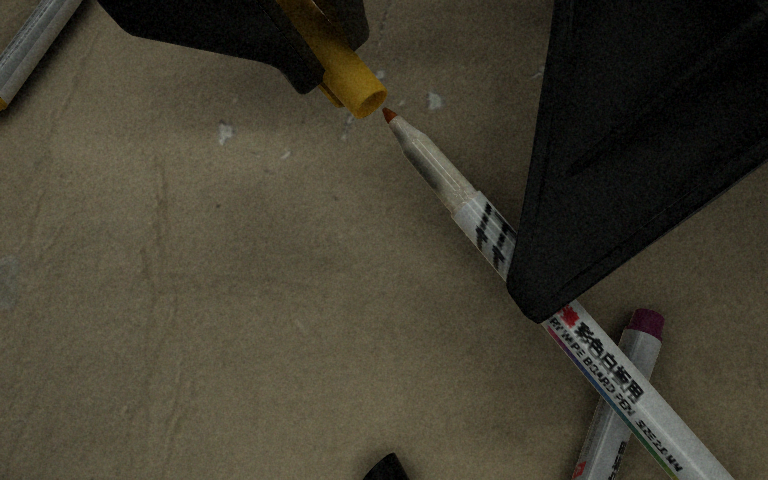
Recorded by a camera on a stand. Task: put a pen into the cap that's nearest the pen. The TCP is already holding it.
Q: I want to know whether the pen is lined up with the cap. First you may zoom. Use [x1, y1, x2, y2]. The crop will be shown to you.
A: [330, 50, 480, 200]
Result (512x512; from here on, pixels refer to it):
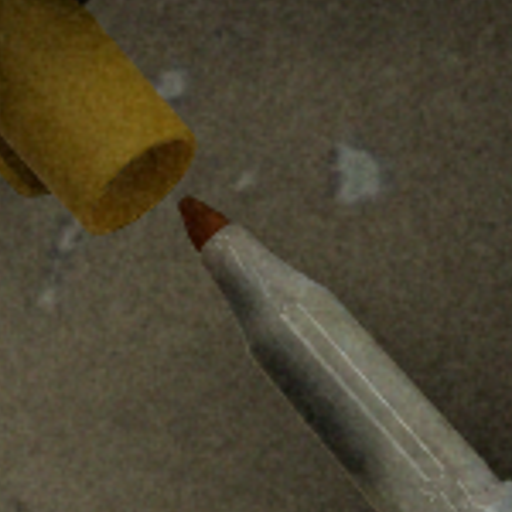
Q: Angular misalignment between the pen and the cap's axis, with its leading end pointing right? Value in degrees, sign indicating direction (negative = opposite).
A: 0.2
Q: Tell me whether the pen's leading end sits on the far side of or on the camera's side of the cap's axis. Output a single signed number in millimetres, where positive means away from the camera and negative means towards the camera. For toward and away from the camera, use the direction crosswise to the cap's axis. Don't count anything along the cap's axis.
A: 6.2
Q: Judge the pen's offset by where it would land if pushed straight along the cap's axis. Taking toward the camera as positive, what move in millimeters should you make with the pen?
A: 6.2 mm
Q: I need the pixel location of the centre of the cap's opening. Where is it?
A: (141, 185)
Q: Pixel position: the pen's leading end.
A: (183, 199)
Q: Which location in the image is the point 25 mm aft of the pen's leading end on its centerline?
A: (388, 437)
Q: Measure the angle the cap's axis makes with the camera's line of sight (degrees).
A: 69.5 deg
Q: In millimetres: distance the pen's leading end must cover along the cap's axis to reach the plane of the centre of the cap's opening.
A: 0.8 mm
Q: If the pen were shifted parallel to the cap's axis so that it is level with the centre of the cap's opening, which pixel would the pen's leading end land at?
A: (176, 192)
